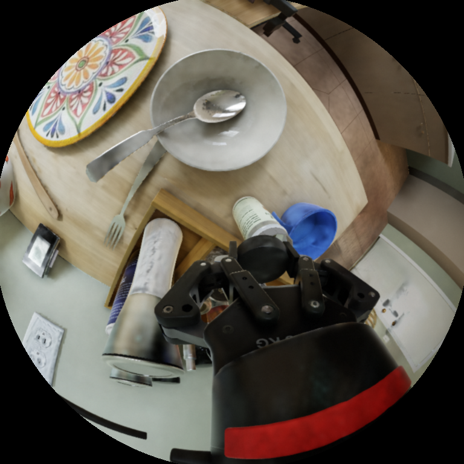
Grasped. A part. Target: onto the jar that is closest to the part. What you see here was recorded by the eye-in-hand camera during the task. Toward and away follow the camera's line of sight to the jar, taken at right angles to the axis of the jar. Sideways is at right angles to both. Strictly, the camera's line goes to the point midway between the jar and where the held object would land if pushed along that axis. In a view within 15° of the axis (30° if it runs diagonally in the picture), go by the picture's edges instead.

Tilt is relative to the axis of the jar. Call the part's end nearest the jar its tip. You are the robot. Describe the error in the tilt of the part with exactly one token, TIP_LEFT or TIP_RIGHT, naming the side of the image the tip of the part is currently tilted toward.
TIP_RIGHT
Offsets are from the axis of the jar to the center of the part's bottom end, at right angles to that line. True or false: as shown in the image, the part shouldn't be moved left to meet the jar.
True
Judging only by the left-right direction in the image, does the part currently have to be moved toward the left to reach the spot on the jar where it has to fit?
No
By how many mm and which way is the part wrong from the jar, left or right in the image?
14 mm left
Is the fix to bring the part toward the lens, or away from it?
Away from the lens, 11 mm.
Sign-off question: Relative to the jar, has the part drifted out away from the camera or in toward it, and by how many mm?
In toward the camera, 11 mm
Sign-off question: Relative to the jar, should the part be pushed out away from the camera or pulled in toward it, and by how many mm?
Out away from the camera, 11 mm
